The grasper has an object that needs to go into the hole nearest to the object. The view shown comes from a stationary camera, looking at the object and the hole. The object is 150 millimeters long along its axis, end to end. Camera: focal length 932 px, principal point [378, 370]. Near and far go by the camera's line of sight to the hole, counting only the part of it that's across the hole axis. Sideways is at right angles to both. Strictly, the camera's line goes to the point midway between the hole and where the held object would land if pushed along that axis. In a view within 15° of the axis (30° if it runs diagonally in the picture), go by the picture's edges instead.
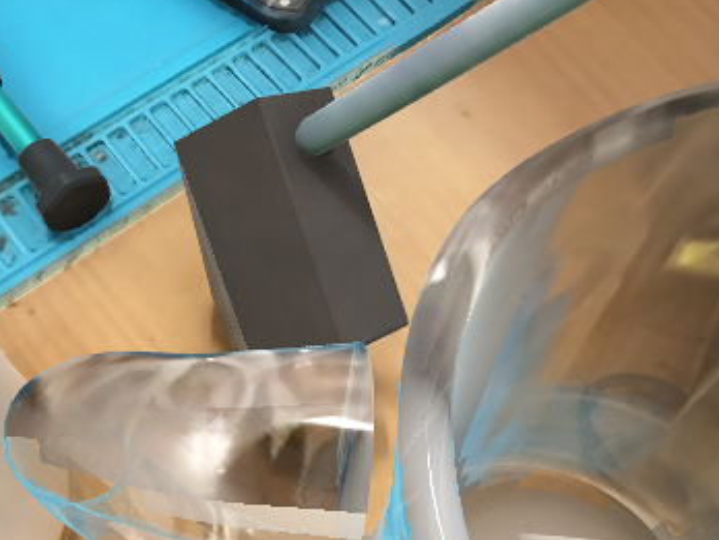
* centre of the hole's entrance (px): [320, 136]
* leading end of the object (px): [302, 142]
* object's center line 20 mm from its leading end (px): [383, 92]
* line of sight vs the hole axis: 49°
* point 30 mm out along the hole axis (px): [460, 71]
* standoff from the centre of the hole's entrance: 0.4 mm
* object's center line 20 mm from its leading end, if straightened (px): [392, 101]
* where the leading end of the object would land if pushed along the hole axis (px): [300, 143]

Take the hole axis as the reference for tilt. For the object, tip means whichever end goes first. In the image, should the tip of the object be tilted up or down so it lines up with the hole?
up

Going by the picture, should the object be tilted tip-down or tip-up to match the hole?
tip-up

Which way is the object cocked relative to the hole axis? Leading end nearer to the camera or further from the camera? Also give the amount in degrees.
3° further

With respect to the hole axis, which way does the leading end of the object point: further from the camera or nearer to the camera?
further

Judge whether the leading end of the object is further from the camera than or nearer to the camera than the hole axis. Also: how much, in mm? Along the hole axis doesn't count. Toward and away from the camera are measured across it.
5.2 mm nearer

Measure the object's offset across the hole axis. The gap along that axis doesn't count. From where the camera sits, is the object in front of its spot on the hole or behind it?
in front
